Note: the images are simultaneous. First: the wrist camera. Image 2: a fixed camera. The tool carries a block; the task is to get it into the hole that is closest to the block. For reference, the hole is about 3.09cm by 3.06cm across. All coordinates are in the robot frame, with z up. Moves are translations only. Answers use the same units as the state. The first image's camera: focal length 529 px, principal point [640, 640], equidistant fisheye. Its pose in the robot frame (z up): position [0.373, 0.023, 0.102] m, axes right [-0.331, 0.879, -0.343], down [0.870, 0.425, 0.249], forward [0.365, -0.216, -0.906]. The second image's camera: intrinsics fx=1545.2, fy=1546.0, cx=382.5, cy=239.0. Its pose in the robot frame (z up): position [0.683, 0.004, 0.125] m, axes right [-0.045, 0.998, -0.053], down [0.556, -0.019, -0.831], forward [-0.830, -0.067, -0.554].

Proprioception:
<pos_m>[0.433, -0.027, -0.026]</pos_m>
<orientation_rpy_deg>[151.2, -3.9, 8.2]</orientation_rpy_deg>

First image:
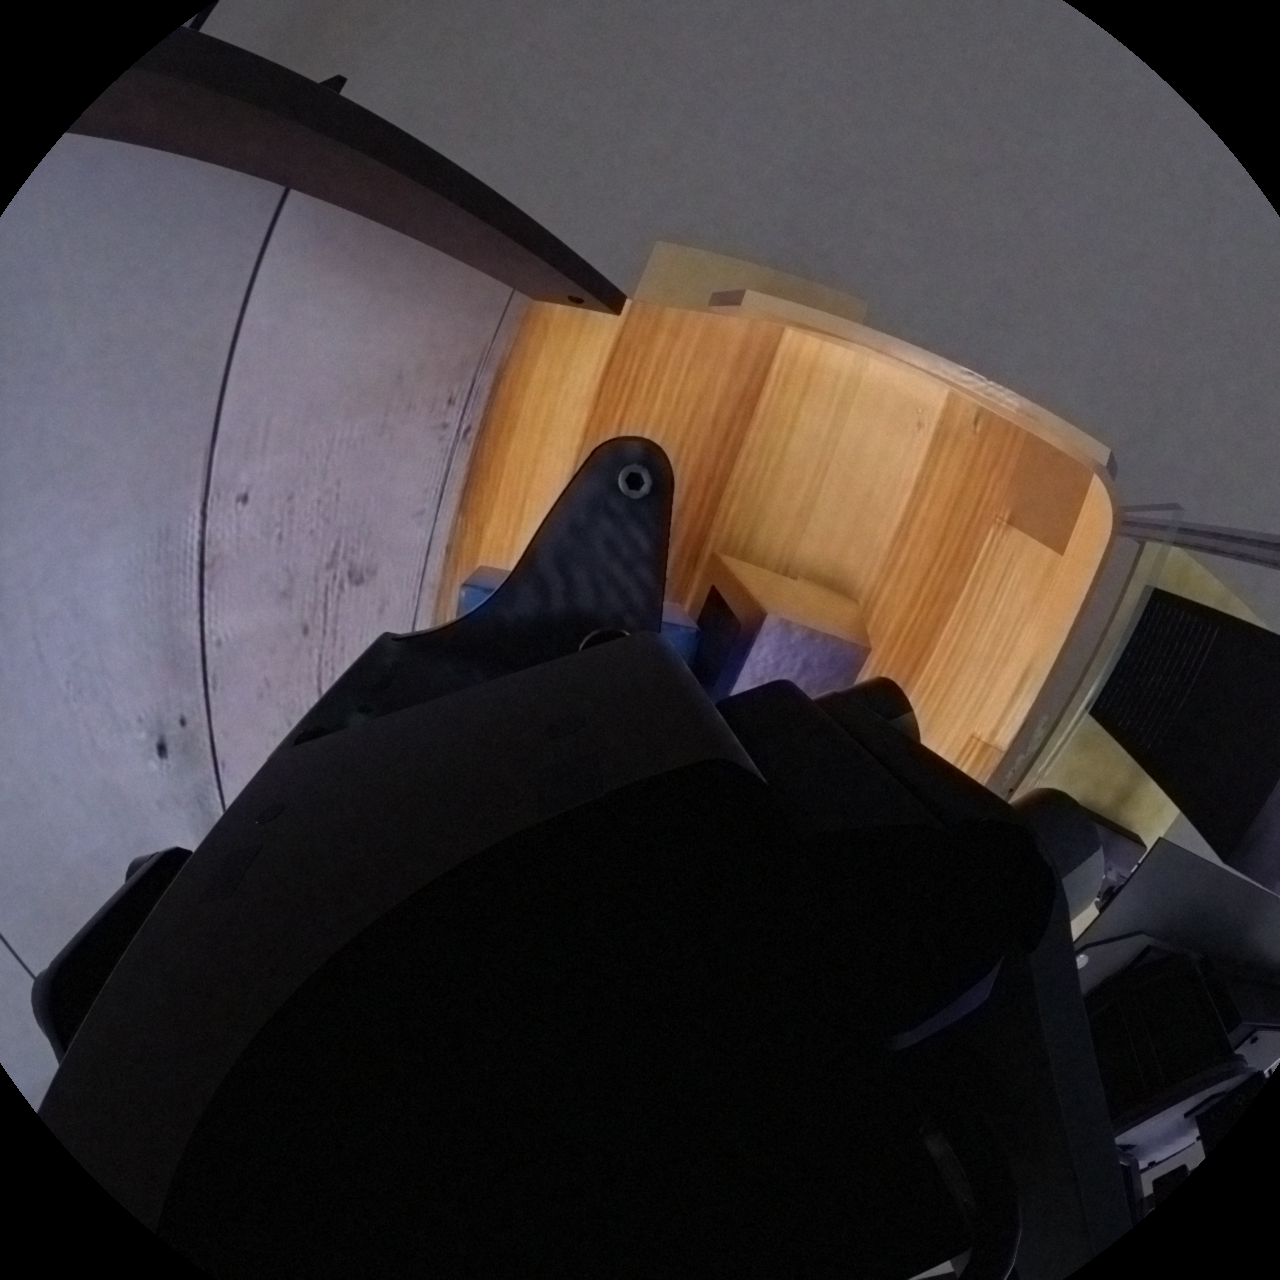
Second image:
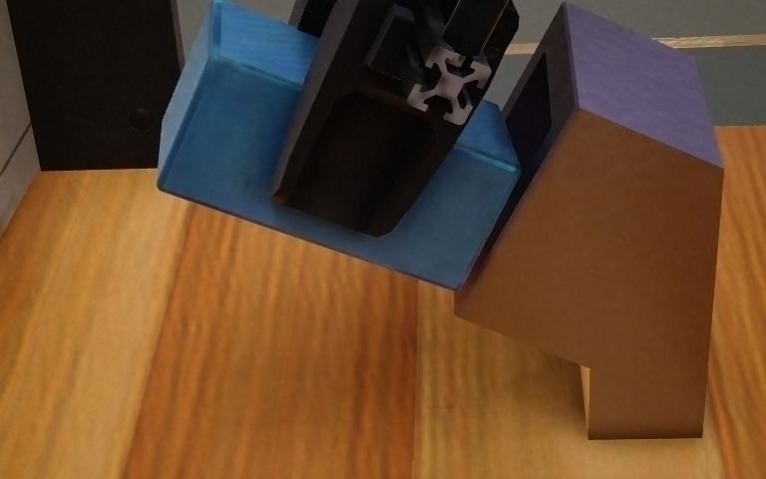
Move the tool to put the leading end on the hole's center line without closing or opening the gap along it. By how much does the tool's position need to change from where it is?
[-0.008, 0.004, 0.007]
